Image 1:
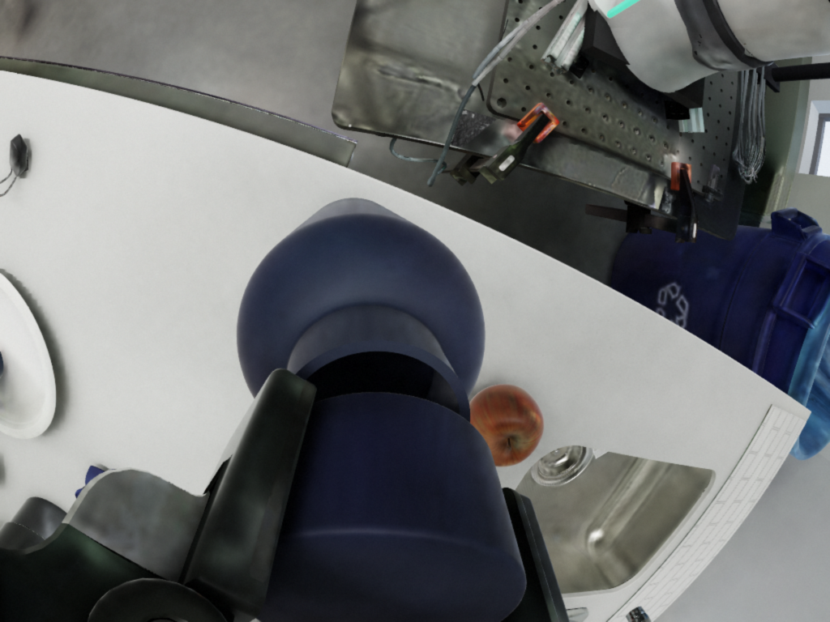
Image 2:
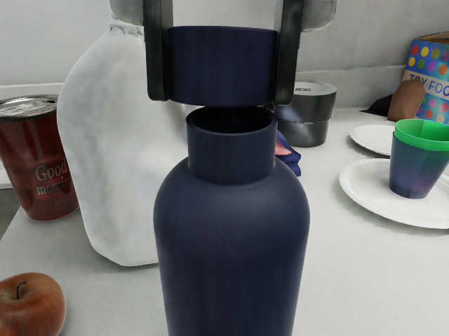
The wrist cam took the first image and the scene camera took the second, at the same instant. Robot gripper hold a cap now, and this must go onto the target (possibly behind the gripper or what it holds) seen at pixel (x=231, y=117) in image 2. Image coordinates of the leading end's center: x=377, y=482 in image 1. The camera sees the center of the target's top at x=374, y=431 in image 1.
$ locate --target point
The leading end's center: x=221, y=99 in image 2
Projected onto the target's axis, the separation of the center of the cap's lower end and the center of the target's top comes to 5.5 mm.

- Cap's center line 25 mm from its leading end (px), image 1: x=375, y=604
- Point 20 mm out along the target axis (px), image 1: x=386, y=507
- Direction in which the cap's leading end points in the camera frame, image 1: [-0.05, -0.40, 0.91]
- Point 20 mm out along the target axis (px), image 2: x=232, y=66
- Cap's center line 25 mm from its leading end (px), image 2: x=222, y=33
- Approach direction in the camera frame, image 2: [0.00, 0.88, 0.48]
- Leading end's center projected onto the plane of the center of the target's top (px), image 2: x=221, y=112
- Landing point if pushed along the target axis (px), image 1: x=375, y=463
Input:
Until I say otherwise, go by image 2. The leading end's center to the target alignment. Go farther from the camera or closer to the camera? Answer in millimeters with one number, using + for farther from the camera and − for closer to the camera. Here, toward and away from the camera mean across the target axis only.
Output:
-6.5
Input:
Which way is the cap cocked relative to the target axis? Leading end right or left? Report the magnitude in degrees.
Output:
Left, 2°
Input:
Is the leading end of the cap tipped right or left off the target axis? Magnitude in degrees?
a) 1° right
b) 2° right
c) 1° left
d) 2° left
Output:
d
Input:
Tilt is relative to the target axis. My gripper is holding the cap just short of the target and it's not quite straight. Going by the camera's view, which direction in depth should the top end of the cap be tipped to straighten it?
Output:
Toward the camera
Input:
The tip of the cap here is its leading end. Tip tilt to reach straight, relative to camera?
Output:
9° away from the camera.
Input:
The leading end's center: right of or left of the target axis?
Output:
Left
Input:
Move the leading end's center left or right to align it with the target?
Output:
Right
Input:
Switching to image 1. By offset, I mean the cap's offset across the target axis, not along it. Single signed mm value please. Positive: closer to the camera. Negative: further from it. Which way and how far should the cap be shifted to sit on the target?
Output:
7.7
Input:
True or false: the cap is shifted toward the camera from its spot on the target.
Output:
False
